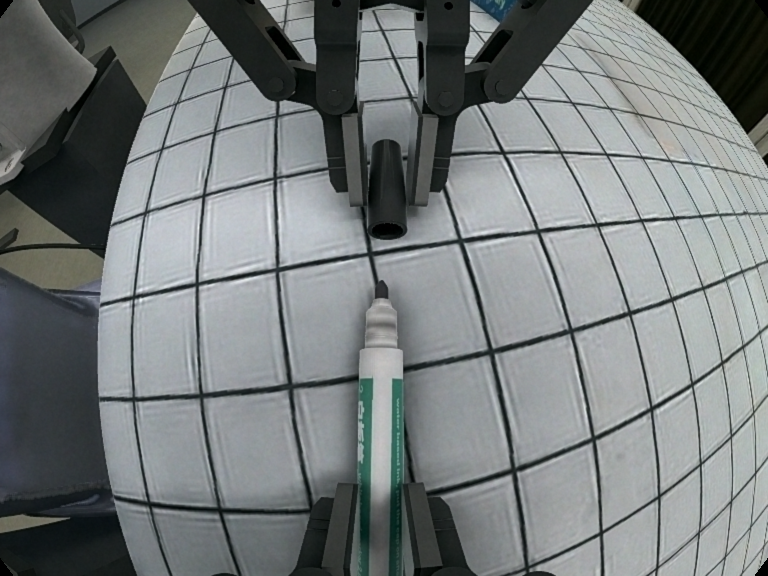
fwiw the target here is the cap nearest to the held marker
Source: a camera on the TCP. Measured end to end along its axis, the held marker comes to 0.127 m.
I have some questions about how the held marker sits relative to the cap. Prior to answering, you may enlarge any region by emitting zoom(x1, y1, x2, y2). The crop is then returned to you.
zoom(300, 190, 490, 380)
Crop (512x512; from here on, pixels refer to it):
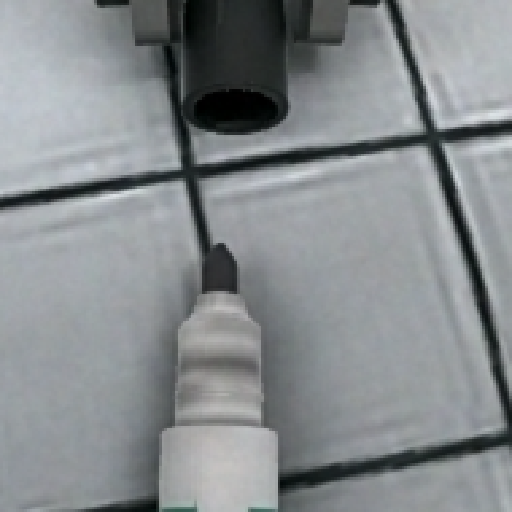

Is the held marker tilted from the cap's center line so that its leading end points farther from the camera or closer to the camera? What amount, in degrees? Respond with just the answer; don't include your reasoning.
farther, 1°

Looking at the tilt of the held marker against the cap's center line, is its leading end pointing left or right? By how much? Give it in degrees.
right, 1°

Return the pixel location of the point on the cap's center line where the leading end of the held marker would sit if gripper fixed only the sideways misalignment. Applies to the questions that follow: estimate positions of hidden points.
[236, 237]

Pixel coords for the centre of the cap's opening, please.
[235, 110]

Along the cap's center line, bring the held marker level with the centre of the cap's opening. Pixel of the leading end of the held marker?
[219, 118]

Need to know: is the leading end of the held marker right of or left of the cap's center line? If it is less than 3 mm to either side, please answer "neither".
neither

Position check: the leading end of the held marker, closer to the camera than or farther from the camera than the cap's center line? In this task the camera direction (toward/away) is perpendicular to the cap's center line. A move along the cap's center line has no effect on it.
farther

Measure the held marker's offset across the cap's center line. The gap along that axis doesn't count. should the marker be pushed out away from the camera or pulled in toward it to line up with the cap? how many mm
pulled in toward the camera, 2.2 mm

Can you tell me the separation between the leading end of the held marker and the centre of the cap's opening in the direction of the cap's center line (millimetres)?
19.4 mm

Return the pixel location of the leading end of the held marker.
[220, 243]

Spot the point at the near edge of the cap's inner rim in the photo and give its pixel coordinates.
[235, 89]

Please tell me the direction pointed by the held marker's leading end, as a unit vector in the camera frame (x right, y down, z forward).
[0.00, -0.94, 0.33]
